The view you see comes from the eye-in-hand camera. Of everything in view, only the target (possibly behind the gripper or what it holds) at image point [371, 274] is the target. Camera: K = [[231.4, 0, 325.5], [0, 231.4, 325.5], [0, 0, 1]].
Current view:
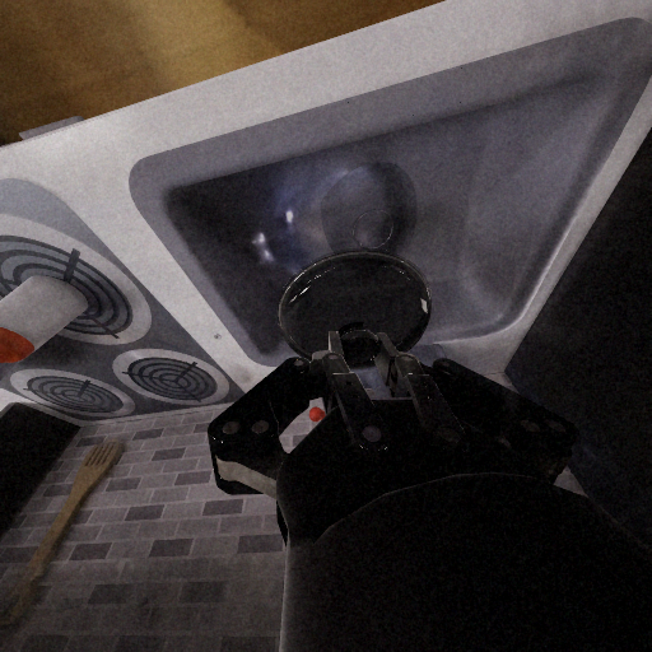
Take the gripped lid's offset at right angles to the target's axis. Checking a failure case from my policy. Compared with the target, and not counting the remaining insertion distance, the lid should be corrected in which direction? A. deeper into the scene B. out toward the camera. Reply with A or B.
B

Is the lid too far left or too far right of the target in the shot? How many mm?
Left, 20 mm

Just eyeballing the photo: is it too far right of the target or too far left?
It's too far left.
